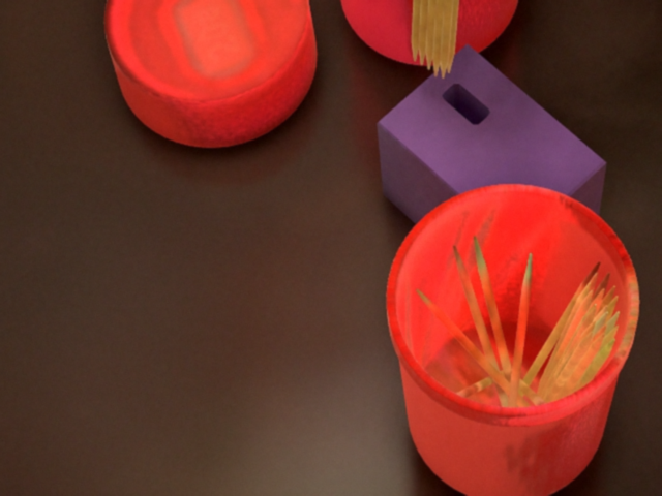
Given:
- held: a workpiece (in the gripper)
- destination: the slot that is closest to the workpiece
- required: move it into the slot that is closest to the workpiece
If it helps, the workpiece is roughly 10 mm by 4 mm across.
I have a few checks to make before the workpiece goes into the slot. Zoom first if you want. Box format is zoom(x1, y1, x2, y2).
zoom(320, 0, 540, 220)
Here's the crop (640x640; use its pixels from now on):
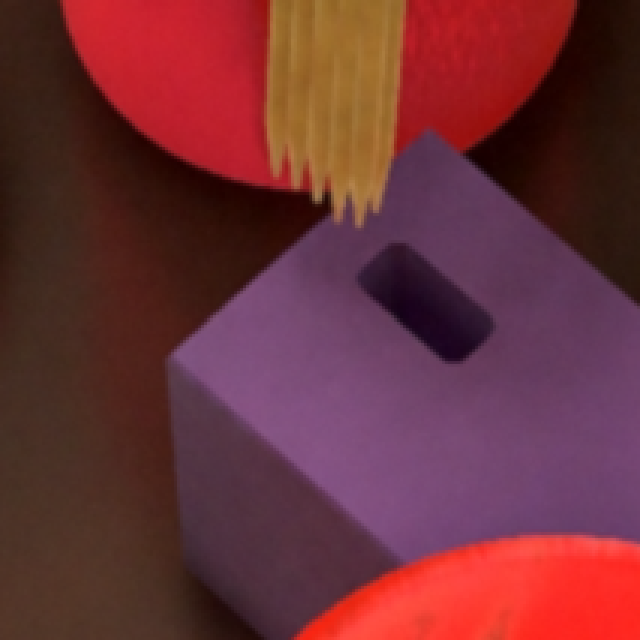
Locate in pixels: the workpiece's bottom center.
x=324, y=198
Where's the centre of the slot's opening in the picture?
x=425, y=302
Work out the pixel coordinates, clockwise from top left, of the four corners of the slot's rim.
x=349, y=279, x=398, y=236, x=502, y=325, x=452, y=369
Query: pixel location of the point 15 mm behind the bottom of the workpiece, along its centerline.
x=331, y=90
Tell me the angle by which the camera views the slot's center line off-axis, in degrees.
29
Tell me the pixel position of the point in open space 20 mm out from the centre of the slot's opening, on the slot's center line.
x=425, y=174
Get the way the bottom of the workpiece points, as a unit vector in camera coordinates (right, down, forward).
[0.01, 0.46, 0.89]
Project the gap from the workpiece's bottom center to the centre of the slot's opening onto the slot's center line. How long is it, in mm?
10 mm
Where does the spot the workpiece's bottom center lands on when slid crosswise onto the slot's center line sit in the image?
x=425, y=241
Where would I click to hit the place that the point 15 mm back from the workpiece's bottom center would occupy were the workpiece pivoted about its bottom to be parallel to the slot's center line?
x=321, y=98
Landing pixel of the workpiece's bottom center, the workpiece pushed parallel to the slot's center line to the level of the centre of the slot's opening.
x=326, y=259
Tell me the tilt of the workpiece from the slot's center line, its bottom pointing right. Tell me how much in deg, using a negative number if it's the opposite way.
-3
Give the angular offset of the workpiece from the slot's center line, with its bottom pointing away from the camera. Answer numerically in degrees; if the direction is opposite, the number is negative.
-3
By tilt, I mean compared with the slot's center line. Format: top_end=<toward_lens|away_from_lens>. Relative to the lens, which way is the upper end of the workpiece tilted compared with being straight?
top_end=away_from_lens
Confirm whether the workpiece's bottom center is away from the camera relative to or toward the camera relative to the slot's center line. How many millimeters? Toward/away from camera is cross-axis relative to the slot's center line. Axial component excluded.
4 mm away
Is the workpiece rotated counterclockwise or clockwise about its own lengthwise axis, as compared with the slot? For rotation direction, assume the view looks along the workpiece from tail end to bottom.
counterclockwise
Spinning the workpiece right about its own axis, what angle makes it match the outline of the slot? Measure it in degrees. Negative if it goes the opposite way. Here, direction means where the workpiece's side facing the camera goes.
-6
